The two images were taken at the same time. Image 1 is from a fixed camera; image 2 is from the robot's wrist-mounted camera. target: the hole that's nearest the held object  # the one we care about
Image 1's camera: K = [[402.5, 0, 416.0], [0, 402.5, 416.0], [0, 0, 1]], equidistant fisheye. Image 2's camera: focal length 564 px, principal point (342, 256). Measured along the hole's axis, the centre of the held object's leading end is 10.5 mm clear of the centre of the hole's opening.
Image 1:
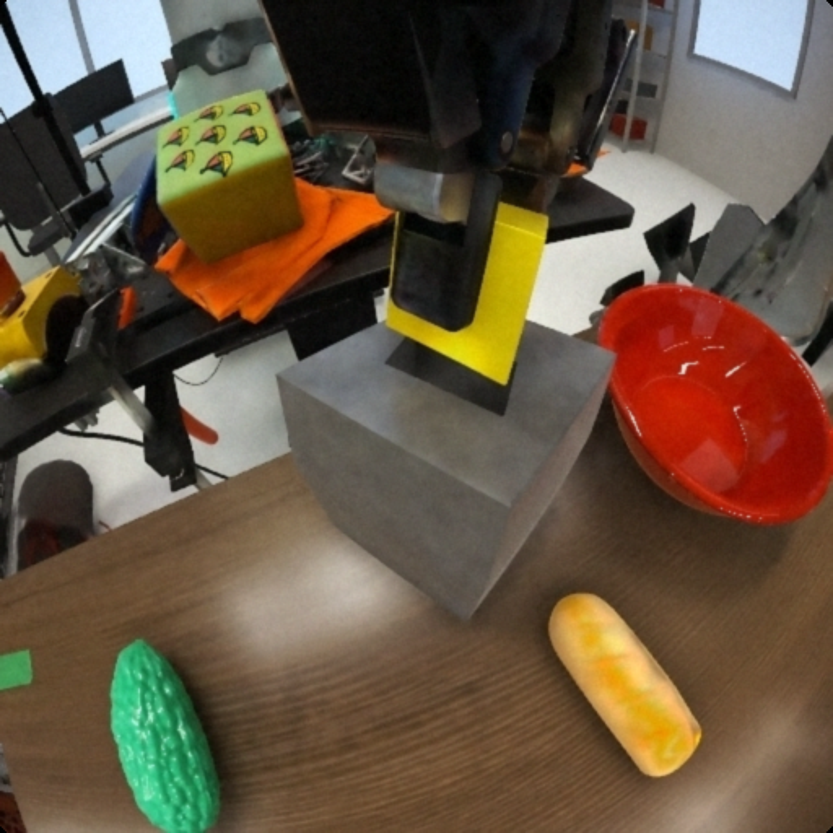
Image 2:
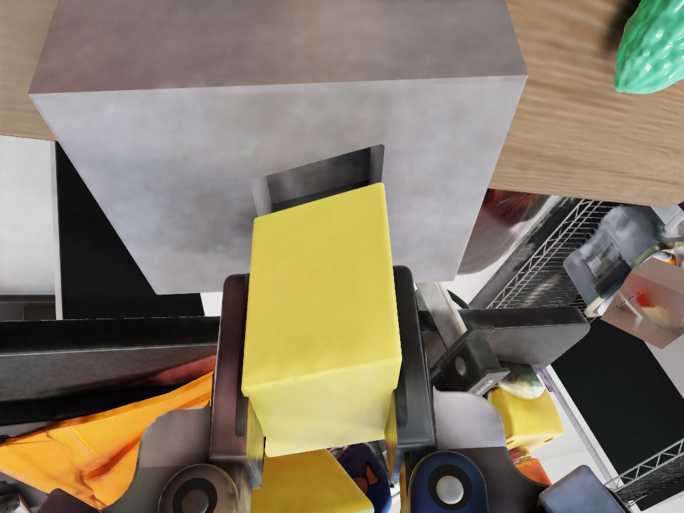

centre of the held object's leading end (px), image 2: (320, 256)
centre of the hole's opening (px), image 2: (318, 217)
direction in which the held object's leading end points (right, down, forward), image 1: [-0.11, 0.75, 0.66]
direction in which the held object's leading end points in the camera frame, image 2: [-0.05, -0.81, 0.58]
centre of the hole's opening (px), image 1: (452, 362)
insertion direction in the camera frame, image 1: [-0.03, 0.79, 0.62]
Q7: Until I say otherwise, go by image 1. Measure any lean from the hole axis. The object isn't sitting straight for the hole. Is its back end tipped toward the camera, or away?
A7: Toward
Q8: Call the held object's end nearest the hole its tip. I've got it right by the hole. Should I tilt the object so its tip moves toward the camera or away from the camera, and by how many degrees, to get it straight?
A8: Tip toward the camera, 3°
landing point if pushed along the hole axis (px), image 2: (319, 218)
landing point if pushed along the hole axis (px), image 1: (451, 361)
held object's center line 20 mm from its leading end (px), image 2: (322, 333)
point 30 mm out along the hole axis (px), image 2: (322, 334)
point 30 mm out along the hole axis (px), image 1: (461, 267)
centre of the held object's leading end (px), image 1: (454, 330)
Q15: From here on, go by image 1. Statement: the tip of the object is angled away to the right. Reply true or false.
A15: false
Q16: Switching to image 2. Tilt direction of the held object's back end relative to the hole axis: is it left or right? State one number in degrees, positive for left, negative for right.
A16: 0
